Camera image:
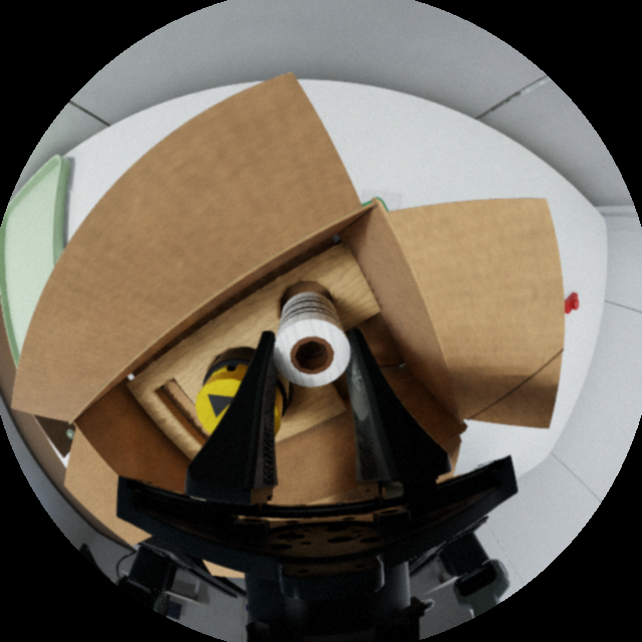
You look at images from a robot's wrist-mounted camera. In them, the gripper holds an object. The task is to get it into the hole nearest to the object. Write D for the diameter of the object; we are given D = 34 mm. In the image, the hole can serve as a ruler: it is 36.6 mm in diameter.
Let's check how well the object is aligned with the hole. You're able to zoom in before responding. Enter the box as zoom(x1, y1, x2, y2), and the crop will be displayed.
zoom(230, 280, 350, 400)
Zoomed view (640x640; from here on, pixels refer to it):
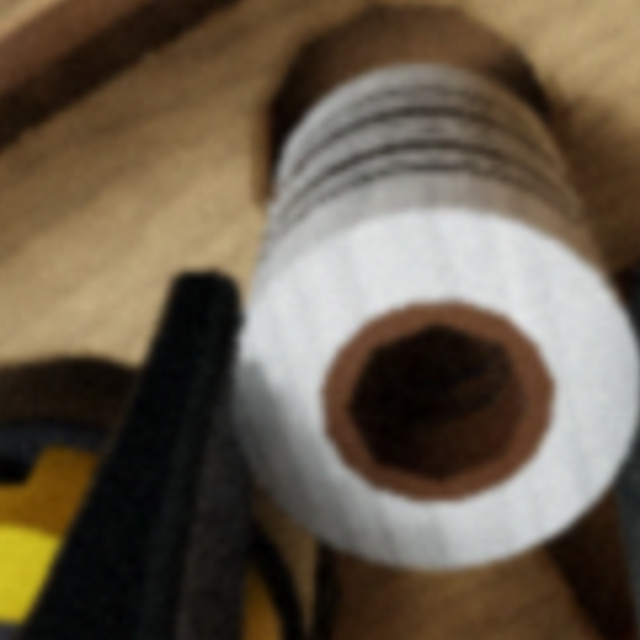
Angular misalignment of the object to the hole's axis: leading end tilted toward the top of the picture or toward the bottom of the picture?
Up
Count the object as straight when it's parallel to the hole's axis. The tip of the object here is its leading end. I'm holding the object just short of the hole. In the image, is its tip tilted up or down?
Up
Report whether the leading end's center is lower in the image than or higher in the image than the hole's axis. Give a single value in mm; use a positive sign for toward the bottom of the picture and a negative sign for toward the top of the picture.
4.3
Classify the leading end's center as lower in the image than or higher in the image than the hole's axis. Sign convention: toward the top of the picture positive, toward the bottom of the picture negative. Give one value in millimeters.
-4.3
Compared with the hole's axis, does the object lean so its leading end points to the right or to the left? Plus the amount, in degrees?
0.3 deg right
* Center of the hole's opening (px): (411, 154)
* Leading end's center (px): (421, 206)
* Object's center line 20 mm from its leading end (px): (426, 276)
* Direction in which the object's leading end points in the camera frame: [-0.08, -0.36, 0.93]
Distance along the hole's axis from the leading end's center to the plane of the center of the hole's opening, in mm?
Unclear when looking along the axis: roughly 5 to 21 mm. A look from the side would help.
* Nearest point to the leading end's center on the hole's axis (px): (413, 169)
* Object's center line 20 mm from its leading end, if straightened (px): (427, 254)
